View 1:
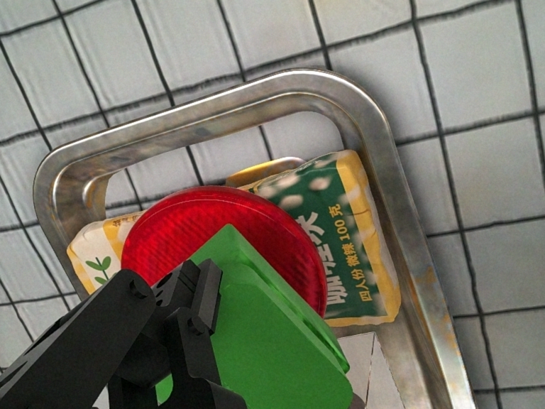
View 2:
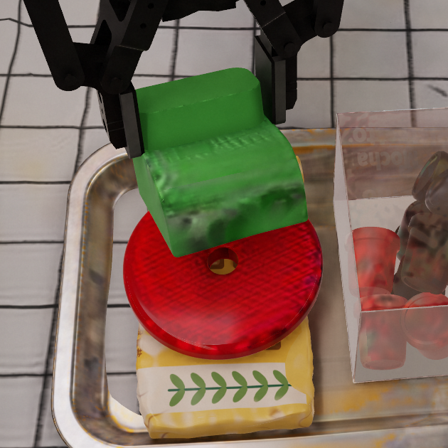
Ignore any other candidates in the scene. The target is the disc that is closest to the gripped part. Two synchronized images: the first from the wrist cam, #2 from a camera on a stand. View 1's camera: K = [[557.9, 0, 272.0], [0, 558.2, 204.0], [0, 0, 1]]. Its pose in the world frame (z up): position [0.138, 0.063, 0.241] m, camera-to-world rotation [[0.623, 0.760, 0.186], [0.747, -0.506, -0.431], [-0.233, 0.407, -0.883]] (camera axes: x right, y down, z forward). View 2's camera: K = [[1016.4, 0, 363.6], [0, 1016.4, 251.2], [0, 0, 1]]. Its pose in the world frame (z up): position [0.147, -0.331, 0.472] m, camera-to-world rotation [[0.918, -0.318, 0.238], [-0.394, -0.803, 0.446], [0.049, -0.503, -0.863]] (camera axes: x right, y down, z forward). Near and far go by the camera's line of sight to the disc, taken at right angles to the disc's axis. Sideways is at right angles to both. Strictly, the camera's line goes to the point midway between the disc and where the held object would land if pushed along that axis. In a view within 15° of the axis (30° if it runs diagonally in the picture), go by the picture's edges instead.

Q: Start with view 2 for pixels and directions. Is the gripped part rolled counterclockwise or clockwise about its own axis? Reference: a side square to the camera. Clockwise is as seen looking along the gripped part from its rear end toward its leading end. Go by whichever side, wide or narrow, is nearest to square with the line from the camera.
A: Counterclockwise
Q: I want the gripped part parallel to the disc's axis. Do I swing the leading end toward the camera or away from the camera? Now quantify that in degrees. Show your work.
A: Leading end at (222, 207)
50 mm back along its center line: (207, 111)
If it were straight, that would be at (213, 144)
The difference has a component of 40.6 px away from the camera
At about 1.84 px/mm, that's 40.6 / 1.84 = 22.1 mm
Its rear end leans asin(22.1 / 50) = 26° that way, so its leading end points toward the camera
Final answer: Away, 26°
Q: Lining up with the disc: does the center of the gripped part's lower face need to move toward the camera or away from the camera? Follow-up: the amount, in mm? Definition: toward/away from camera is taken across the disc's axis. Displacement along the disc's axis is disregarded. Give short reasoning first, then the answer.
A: View 2: leading end at (222, 207), disc at (221, 260)
View 1: leading end at (224, 327), disc at (216, 291)
Let g be the gap along the axis, d the offset away from view 2's camera, and s the offset to the right in view 2
s ≈ 3.7 mm
In view 2 it looks 24.8 mm out along the axis: 0.5 g + 0.87 d - 0.01 s = 24.8
In view 1 it looks 10.7 mm out along the axis: 0.62 g - 0.64 d + 0.45 s = 10.7
Solving: g = 27.6 mm, d = 12.7 mm
Final answer: Toward, 12.7 mm
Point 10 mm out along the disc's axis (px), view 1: (208, 303)
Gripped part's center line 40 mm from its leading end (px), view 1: (234, 377)
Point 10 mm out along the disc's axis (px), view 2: (220, 250)
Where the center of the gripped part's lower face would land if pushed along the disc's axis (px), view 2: (226, 237)
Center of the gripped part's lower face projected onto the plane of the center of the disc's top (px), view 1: (243, 290)
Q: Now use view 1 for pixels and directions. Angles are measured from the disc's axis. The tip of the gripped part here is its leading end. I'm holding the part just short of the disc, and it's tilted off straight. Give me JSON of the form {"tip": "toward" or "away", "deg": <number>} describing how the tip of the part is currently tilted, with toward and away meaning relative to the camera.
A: {"tip": "away", "deg": 22}
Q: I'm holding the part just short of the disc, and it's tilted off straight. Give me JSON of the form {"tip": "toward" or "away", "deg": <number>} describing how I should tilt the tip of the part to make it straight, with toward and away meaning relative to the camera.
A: {"tip": "toward", "deg": 22}
